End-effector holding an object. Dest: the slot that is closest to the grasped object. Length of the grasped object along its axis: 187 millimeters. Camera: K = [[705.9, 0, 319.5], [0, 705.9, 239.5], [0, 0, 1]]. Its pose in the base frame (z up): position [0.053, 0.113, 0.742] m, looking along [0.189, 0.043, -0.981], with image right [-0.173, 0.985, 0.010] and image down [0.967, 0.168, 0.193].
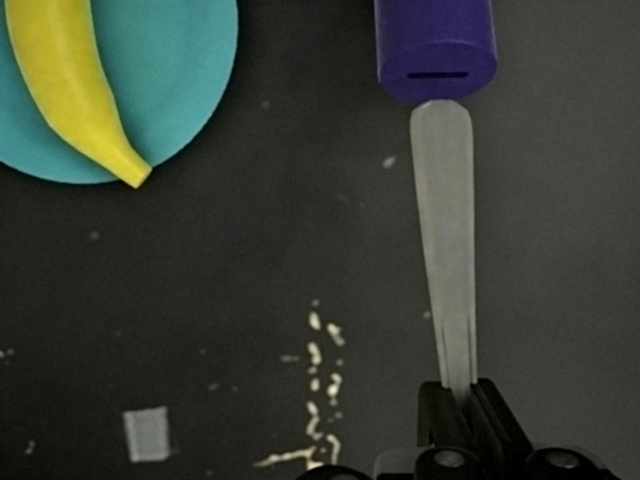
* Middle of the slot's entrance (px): (437, 75)
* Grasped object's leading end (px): (439, 101)
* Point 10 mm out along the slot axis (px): (440, 108)
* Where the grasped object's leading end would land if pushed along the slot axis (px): (437, 74)

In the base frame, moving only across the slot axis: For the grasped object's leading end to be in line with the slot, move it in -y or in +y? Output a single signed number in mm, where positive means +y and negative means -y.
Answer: 0.2

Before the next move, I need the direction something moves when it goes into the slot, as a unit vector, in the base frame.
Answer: [-0.86, -0.17, -0.49]

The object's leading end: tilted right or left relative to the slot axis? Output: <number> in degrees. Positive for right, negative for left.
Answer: 1

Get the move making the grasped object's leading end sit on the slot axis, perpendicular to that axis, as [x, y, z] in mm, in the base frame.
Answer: [0.2, 0.2, -0.5]

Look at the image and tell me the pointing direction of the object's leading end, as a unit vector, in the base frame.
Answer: [-0.86, -0.15, -0.49]

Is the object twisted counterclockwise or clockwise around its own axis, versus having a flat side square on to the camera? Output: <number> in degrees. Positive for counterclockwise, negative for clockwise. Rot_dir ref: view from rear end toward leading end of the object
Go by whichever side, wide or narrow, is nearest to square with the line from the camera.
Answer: -11

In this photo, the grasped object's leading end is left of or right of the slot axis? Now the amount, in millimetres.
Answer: 0.0 mm

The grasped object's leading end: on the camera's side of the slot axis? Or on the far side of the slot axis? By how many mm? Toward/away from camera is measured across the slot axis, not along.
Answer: Camera's side, 0.6 mm

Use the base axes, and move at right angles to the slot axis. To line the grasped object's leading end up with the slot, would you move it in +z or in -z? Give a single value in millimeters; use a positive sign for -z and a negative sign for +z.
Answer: 0.5
